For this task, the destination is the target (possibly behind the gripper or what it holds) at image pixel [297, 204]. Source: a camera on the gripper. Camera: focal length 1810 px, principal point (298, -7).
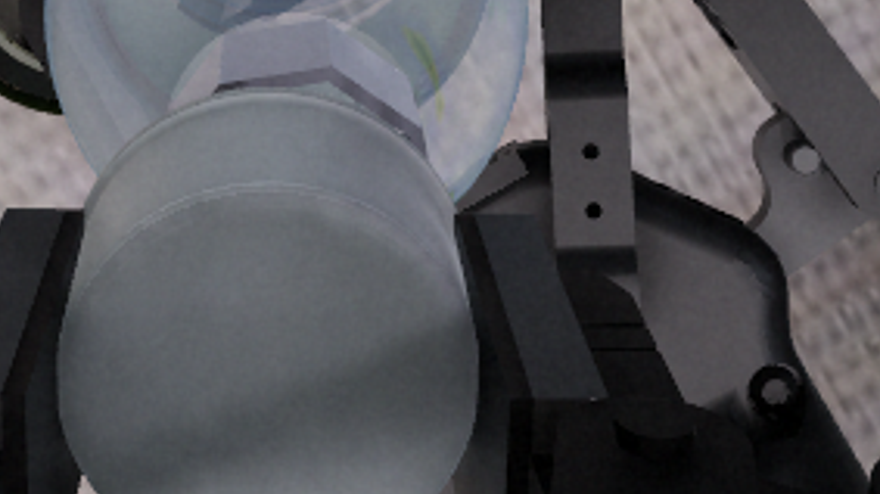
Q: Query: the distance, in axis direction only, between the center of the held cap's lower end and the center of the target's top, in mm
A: 13.1 mm
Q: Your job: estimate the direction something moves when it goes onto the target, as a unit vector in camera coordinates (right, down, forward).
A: [-0.02, -0.24, 0.97]
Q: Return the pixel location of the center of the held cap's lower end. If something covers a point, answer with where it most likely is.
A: (269, 274)
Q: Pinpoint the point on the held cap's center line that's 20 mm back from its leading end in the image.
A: (268, 380)
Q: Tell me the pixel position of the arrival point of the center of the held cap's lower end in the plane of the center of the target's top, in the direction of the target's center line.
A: (269, 220)
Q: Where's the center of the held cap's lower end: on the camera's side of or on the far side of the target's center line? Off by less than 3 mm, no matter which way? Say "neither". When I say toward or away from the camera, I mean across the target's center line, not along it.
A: neither
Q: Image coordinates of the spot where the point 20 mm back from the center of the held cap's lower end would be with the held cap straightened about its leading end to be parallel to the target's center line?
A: (269, 377)
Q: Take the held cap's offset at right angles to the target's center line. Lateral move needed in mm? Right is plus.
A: 2.6 mm
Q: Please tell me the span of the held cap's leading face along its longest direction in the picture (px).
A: 396 px
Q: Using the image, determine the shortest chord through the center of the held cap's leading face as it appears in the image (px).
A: 366 px
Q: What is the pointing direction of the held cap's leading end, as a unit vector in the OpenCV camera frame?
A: [-0.01, -0.25, 0.97]
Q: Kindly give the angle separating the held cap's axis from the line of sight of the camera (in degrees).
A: 23°
